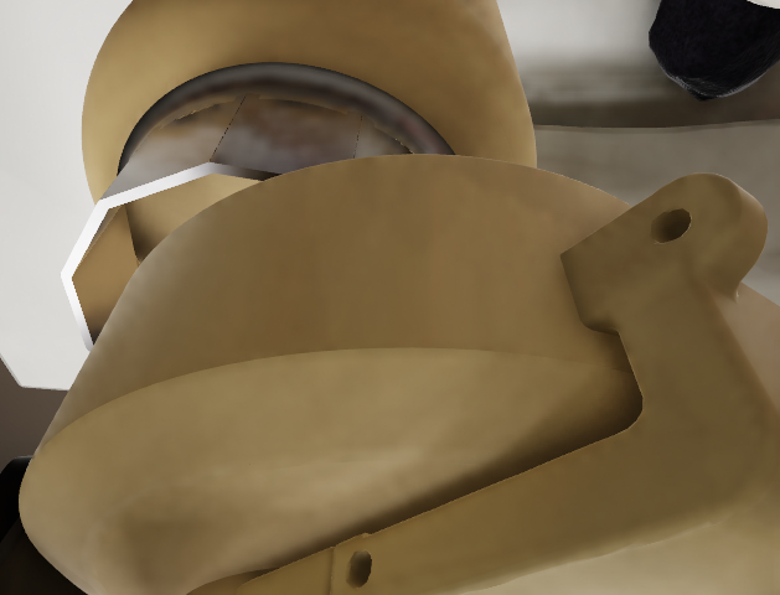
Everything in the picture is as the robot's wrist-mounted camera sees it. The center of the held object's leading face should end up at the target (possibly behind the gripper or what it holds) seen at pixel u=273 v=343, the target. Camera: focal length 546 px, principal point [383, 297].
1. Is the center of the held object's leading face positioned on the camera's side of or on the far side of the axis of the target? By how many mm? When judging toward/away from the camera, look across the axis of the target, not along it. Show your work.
Leading end at [410, 410], target at [273, 343]
Gap along the axis ≈ 17.0 mm
Pushed straight on, it lands at [412, 310]
Its miss has a component of 52.7 px towards the camera
Scale that way ≈ 4.5 px/mm
Offset = 52.7 / 4.5 = 11.7 mm
So: camera's side, 11.7 mm
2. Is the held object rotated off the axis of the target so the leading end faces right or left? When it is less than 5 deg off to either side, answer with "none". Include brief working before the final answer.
Leading end at [410, 410]
10 mm back along its center line: [410, 488]
If it were straight, that would be at [409, 488]
The difference has a component of 1.4 px right
At about 9.18 px/mm, that's 1.4 / 9.18 = 0.2 mm
Its tail end leans asin(0.2 / 10) = 1° that way, so its leading end points left
So: none
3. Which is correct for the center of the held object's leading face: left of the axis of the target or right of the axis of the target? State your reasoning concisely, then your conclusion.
Leading end at [410, 410], target at [273, 343]
Gap along the axis ≈ 17.0 mm
Pushed straight on, it lands at [412, 310]
Its miss has a component of 132.4 px right
Scale that way ≈ 6.7 px/mm
Offset = 132.4 / 6.7 = 19.8 mm
So: right
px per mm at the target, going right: 6.5
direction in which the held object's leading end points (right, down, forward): [0.04, -0.70, 0.72]
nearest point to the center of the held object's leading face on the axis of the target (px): [248, 439]
